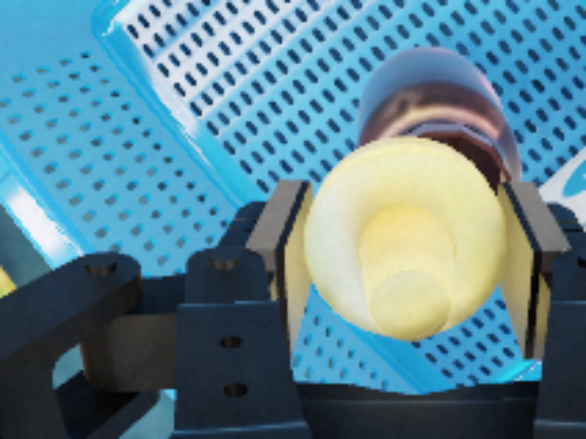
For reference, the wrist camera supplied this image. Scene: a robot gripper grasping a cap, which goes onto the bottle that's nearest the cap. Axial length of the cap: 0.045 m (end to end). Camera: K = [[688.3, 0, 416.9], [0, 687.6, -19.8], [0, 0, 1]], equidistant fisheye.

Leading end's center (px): (405, 227)
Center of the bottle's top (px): (444, 196)
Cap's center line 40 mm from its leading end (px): (409, 295)
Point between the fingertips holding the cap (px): (405, 234)
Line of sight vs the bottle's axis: 16 degrees
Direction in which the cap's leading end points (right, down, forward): [-0.04, 0.08, 1.00]
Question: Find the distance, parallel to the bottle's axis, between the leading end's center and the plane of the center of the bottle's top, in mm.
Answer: Hard to tell at this size: about 9 to 27 mm. A closer look would settle it.
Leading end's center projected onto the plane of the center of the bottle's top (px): (405, 197)
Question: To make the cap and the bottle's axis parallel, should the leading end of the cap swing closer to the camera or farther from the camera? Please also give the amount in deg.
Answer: Closer, 2 degrees
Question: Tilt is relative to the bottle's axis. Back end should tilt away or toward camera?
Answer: away
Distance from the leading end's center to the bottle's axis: 9.6 mm
